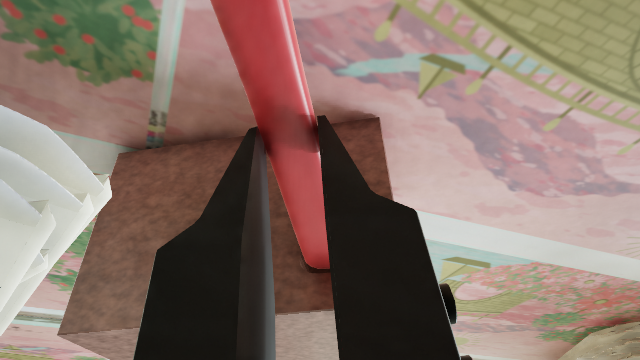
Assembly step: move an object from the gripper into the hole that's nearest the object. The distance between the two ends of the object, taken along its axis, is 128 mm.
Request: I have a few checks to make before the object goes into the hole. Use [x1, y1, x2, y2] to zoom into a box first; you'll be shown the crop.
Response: [270, 200, 420, 350]
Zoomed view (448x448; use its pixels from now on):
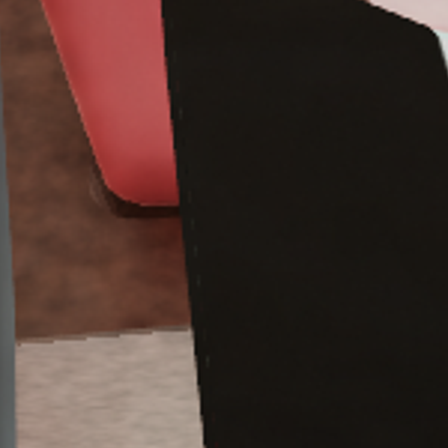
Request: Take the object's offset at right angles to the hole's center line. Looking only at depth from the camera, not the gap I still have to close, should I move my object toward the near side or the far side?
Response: Toward the far side.
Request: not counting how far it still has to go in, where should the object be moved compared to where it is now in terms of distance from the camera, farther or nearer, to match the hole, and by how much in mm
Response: farther, 3.8 mm
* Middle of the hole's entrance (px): (175, 169)
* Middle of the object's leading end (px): (178, 195)
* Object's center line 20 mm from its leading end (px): (151, 105)
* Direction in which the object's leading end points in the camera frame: [0.15, 0.60, 0.79]
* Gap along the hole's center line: 1.5 mm
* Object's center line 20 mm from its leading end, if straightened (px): (149, 105)
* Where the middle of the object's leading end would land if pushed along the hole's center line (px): (180, 201)
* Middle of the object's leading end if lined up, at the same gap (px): (173, 163)
